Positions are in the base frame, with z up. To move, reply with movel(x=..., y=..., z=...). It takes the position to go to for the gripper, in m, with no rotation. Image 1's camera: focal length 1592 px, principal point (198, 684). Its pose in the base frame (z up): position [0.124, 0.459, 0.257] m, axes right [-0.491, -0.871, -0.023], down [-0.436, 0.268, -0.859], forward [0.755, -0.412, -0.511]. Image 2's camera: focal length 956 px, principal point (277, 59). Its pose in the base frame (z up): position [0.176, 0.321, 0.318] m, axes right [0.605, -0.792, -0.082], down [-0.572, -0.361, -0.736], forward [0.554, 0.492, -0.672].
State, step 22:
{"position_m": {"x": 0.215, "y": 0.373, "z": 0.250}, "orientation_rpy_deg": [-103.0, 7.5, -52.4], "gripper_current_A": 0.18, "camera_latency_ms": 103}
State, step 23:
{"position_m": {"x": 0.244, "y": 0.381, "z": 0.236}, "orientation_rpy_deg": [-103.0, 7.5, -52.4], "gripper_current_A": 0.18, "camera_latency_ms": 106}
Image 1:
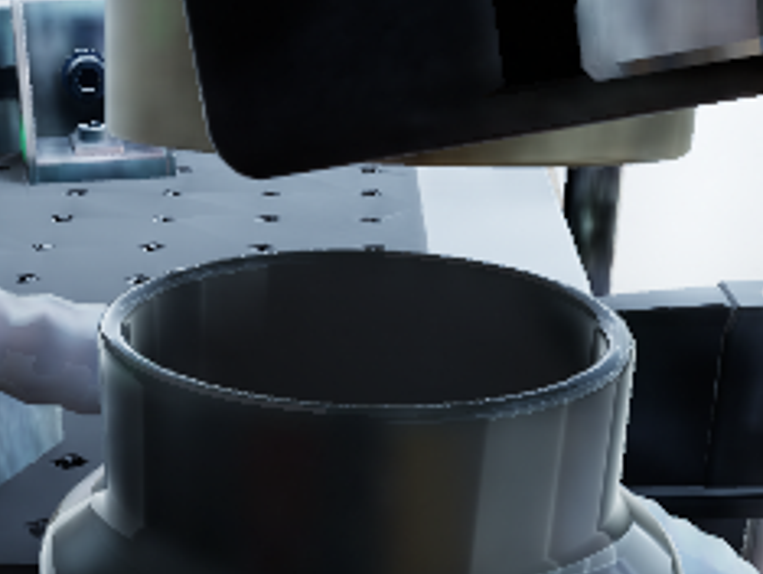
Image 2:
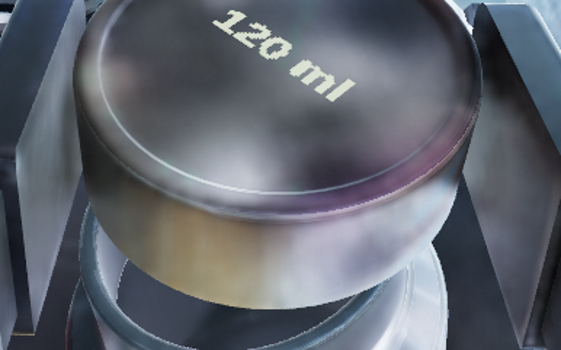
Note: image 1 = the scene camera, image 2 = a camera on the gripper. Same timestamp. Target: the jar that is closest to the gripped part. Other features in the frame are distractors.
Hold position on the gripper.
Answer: movel(x=0.244, y=0.381, z=0.236)
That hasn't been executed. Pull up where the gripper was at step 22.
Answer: {"x": 0.215, "y": 0.373, "z": 0.250}
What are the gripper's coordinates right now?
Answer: {"x": 0.244, "y": 0.381, "z": 0.236}
